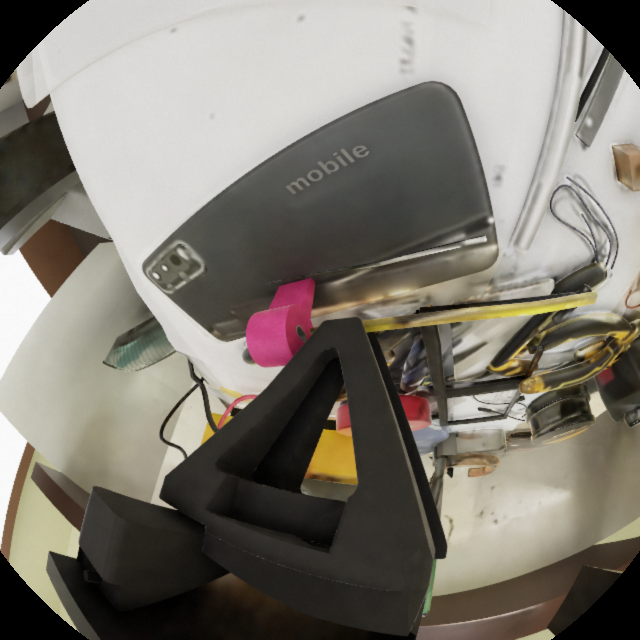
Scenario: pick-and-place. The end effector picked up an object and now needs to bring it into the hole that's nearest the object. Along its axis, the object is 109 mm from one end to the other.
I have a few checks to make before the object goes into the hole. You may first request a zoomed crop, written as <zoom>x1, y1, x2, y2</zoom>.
<zoom>270, 280, 390, 400</zoom>
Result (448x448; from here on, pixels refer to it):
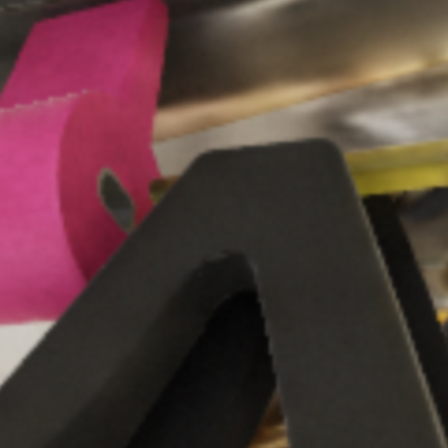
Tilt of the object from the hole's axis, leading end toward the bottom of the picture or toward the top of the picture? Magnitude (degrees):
up, 2 degrees
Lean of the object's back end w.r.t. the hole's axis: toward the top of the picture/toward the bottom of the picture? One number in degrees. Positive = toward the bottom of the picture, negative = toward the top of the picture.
2
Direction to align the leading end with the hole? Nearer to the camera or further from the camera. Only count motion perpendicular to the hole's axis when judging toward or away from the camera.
nearer
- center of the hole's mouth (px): (117, 200)
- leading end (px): (156, 198)
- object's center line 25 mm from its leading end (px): (394, 172)
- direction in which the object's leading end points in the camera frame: [-0.90, 0.12, 0.42]
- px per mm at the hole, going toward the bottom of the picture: 10.2
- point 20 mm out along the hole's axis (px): (310, 170)
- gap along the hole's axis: 0.15 cm
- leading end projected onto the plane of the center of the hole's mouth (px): (144, 200)
